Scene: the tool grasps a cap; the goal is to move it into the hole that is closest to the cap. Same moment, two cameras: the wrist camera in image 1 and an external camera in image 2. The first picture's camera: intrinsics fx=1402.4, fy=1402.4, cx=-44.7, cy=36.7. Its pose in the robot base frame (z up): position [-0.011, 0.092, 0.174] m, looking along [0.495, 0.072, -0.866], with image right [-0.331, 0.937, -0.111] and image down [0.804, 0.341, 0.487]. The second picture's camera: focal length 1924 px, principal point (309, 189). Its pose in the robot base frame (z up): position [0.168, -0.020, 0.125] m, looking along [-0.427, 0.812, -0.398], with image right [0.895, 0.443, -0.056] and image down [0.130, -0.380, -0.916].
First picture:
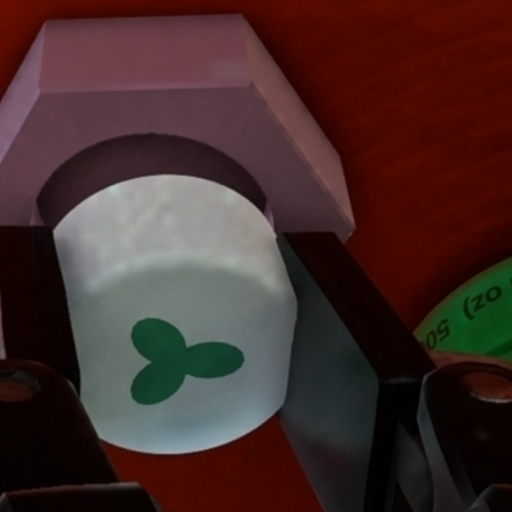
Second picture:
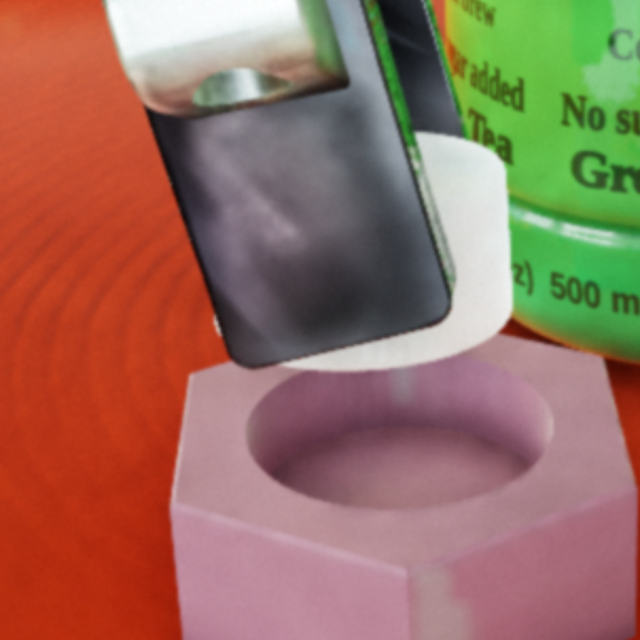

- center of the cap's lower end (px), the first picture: (158, 273)
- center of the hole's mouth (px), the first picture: (150, 234)
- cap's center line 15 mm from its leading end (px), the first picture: (176, 353)
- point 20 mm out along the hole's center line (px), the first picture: (152, 335)
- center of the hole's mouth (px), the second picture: (398, 424)
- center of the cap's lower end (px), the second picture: (363, 319)
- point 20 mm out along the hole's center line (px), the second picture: (391, 251)
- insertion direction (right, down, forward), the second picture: [0.06, 0.92, 0.40]
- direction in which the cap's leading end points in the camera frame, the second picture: [0.07, 0.96, 0.28]
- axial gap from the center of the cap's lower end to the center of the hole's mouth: 12 mm
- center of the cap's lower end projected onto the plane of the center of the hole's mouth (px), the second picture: (369, 421)
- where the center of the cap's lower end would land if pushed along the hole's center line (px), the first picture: (156, 215)

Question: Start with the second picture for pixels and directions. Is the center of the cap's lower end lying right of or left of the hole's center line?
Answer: left

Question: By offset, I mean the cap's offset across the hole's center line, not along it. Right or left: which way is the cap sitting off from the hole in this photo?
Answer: left

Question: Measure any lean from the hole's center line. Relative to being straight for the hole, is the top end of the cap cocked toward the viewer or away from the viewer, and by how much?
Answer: Away from the viewer, 7°

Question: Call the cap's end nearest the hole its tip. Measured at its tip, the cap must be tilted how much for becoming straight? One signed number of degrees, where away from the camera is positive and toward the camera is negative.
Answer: +7°

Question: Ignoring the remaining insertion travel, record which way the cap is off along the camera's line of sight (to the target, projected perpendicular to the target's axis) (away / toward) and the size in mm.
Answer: Away, 1 mm

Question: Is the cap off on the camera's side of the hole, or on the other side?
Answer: the other side

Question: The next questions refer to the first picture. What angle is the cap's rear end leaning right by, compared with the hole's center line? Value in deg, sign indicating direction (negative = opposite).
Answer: 7

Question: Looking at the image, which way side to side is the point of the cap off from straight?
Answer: Left

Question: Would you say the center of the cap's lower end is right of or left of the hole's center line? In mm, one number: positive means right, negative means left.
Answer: 1

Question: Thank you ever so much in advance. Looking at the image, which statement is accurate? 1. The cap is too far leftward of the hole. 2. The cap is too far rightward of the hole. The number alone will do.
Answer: 2
